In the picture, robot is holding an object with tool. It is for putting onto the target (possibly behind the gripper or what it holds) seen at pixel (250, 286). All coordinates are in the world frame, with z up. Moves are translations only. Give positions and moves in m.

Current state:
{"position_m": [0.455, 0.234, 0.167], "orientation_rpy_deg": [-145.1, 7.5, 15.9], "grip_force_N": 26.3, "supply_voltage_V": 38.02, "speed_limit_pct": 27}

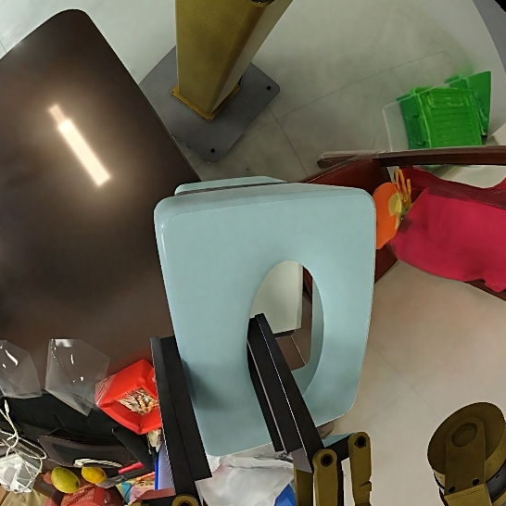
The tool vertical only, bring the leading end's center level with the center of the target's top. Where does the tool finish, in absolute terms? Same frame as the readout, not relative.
[0.455, 0.234, 0.148]
